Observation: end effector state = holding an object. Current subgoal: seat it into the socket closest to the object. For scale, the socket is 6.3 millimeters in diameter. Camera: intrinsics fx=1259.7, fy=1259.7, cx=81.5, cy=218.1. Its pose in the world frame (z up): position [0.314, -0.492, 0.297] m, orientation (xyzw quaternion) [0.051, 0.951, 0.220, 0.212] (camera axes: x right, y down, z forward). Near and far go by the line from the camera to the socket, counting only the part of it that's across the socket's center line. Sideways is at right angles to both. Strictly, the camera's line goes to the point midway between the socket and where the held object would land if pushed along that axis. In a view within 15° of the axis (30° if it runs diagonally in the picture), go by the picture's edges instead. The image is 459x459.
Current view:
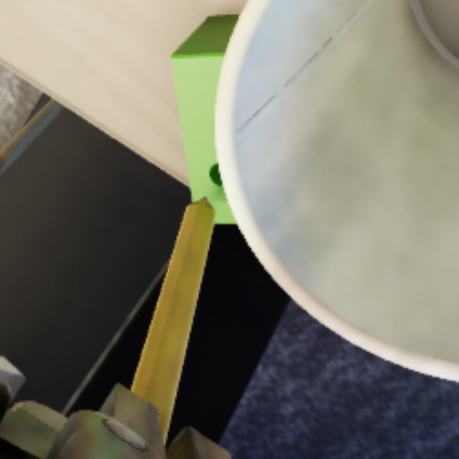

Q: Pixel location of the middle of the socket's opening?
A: (221, 174)
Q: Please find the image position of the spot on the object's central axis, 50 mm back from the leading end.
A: (188, 262)
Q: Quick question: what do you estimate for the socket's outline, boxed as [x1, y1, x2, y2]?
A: [209, 162, 234, 186]
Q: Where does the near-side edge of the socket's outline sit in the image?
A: (228, 165)
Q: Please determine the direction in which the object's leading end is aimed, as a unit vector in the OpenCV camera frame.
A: [0.16, -0.29, 0.94]
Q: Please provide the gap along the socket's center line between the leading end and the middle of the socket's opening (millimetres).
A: 0.9 mm
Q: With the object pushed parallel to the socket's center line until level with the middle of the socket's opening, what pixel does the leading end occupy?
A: (206, 196)
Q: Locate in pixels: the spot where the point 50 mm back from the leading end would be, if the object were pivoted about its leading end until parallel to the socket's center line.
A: (134, 297)
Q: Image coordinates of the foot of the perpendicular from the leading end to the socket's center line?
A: (220, 176)
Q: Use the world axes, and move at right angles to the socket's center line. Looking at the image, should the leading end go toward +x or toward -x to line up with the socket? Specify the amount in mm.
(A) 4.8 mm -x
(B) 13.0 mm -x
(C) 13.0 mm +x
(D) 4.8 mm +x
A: A
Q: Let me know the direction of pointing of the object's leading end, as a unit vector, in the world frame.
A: [0.25, 0.15, -0.96]
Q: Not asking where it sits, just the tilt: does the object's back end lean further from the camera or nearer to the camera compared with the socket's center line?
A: nearer
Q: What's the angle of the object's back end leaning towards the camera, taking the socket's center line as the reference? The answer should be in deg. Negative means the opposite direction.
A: +16
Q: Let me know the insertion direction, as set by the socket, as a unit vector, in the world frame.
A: [0.00, 0.00, -1.00]
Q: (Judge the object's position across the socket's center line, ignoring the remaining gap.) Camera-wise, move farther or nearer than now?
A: Nearer
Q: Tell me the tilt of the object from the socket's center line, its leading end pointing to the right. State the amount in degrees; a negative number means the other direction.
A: -6
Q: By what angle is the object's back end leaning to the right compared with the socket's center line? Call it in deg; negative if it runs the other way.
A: +6
